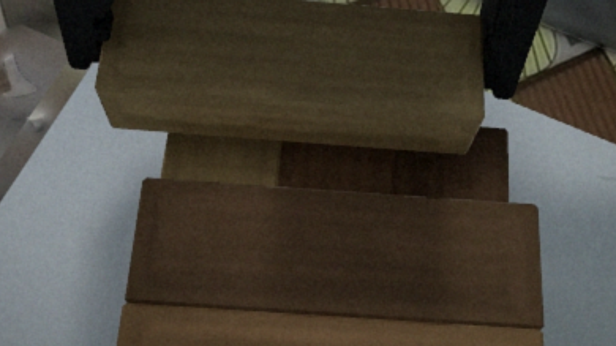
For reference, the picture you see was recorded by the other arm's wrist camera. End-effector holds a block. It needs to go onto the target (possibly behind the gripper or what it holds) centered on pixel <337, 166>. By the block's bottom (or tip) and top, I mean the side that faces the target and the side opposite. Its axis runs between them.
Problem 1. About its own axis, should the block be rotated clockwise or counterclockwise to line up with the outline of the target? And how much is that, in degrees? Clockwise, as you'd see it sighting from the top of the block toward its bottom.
clockwise, 1 degree
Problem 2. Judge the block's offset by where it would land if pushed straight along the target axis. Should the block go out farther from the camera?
No
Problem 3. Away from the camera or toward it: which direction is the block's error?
Away from the camera.
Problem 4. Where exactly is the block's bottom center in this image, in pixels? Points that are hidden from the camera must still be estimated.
(294, 92)
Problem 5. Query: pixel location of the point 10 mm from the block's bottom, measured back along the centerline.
(295, 60)
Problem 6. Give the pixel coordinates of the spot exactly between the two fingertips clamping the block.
(295, 59)
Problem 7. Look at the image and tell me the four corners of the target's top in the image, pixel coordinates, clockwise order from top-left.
(283, 109), (397, 118), (394, 226), (273, 217)
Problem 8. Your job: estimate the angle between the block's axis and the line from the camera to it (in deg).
34 degrees
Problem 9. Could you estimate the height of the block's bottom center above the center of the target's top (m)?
0.0027 m
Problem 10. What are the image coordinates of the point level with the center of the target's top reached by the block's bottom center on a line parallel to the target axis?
(293, 100)
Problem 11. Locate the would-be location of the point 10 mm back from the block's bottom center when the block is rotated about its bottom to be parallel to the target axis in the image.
(294, 60)
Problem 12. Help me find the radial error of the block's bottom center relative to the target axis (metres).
0.0166 m
